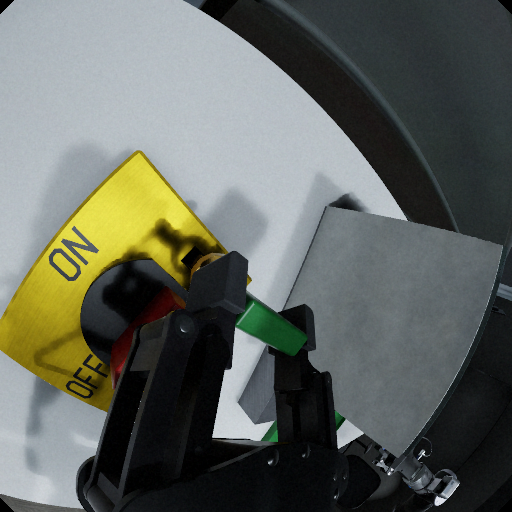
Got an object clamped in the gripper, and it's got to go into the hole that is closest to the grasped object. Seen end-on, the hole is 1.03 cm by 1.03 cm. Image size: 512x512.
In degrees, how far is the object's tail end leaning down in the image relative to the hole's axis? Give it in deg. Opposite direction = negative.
0
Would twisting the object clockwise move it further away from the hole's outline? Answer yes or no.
No
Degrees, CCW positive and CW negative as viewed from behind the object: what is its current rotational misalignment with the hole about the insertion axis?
8°
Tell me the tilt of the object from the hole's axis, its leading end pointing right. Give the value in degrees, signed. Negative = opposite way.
1
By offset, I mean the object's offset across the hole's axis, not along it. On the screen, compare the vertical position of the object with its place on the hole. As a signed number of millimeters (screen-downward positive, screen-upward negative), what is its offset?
+2.3 mm
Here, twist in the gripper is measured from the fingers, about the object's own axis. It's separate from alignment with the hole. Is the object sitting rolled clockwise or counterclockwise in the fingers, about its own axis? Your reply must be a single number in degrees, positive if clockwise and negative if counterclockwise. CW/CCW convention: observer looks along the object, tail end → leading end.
2
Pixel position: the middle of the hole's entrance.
(194, 259)
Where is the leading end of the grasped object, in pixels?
(199, 263)
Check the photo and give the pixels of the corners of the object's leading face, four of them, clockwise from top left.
(198, 253), (208, 261), (199, 272), (189, 265)
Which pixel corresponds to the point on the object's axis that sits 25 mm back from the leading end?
(215, 278)
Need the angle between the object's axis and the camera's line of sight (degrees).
26
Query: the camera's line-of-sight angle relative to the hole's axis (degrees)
25
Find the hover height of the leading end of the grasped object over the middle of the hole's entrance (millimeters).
0.8
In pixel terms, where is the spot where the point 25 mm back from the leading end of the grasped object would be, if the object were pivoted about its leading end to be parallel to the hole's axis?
(216, 278)
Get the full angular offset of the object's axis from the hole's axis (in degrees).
1
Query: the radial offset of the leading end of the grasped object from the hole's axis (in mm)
3.2
